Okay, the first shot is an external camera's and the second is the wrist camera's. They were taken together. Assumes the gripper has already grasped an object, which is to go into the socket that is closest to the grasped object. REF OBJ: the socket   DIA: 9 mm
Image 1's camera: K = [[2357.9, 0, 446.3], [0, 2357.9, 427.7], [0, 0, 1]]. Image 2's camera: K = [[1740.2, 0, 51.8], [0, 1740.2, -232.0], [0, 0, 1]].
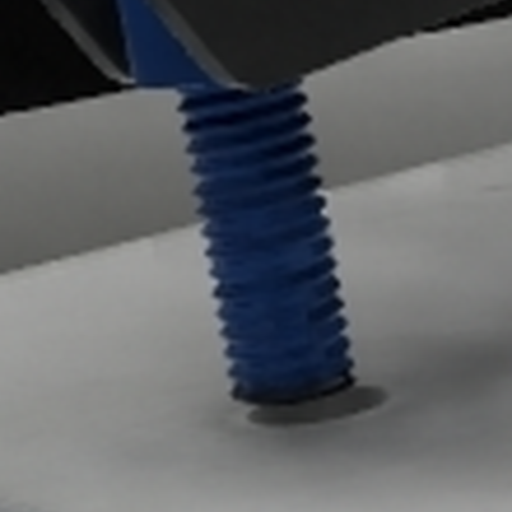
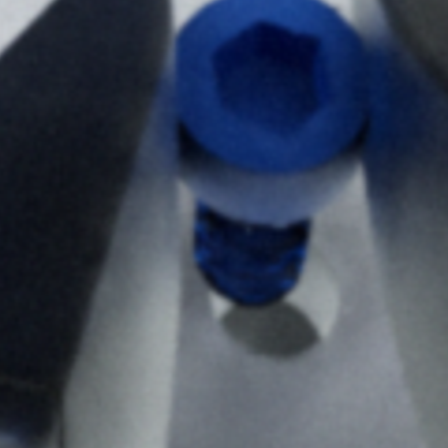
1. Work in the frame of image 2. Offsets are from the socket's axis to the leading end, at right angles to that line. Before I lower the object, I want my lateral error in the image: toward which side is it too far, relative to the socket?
The left.

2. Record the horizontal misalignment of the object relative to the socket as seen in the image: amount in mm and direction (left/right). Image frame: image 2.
2 mm left

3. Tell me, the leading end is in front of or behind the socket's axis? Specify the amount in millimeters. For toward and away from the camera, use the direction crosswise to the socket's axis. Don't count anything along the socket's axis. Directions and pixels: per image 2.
Behind, 2 mm

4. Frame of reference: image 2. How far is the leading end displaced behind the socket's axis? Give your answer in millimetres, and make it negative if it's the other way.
2

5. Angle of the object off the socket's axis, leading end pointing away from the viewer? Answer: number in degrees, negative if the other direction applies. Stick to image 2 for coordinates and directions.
-0.6

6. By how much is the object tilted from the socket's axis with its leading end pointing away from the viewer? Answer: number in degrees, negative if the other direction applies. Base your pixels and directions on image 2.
-0.6
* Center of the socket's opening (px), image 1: (318, 404)
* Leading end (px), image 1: (294, 390)
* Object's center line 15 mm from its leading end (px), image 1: (251, 152)
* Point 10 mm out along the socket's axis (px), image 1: (292, 249)
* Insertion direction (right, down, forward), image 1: [0.15, 0.96, 0.25]
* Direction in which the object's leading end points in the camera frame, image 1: [0.16, 0.96, 0.25]
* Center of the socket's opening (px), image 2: (275, 293)
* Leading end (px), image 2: (249, 253)
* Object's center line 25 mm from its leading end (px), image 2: (267, 96)
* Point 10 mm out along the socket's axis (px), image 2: (282, 241)
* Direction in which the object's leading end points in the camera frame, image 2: [0.05, 0.60, 0.80]
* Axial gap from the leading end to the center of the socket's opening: 2 mm
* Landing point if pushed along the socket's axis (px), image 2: (248, 261)
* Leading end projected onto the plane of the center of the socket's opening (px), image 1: (299, 417)
